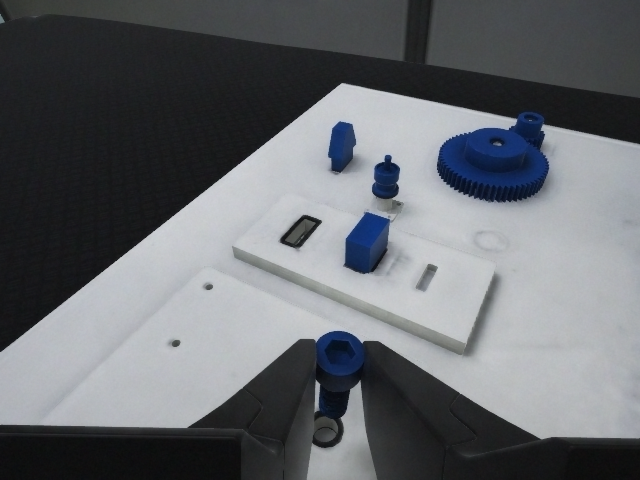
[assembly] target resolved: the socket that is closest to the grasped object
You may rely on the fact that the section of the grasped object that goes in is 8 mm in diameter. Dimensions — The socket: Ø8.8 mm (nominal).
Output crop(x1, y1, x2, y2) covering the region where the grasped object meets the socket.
crop(260, 310, 430, 480)
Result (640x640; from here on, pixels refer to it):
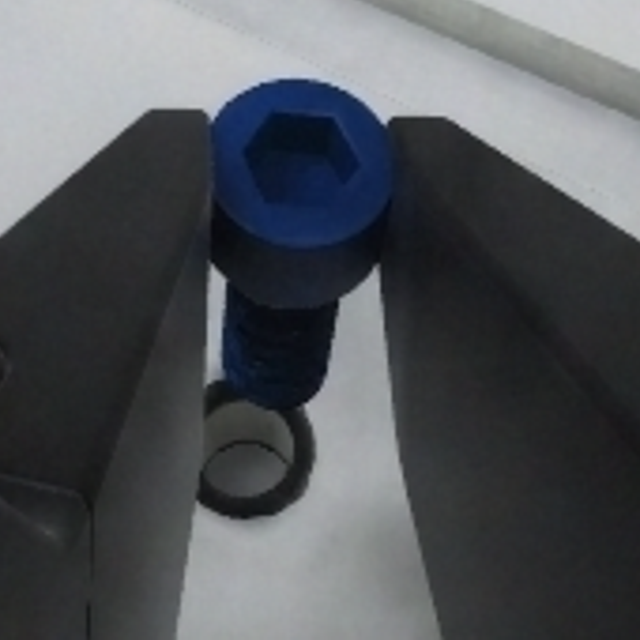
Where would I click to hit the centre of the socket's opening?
(244, 446)
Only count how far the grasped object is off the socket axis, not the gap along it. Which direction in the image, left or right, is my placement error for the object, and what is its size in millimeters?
Right, 3 mm
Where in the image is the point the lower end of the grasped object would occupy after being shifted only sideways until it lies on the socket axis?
(236, 302)
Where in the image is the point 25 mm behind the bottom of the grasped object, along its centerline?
(296, 182)
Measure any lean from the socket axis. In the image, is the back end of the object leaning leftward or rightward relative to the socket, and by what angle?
Rightward, 4°
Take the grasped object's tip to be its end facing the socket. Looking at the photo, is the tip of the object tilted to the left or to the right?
To the left.
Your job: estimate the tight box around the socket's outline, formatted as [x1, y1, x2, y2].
[194, 397, 294, 496]
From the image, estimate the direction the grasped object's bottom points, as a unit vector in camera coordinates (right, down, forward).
[-0.04, 0.73, 0.68]
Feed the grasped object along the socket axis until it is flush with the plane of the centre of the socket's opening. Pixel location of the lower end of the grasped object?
(277, 501)
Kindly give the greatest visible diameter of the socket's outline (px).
101 px
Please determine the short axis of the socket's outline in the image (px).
99 px
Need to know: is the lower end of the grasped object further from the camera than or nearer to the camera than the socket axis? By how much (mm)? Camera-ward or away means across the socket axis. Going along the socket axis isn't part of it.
nearer, 5 mm
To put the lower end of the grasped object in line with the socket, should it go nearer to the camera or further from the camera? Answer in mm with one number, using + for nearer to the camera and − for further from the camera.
-5
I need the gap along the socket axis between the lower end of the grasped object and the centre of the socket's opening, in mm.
26 mm
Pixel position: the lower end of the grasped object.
(274, 361)
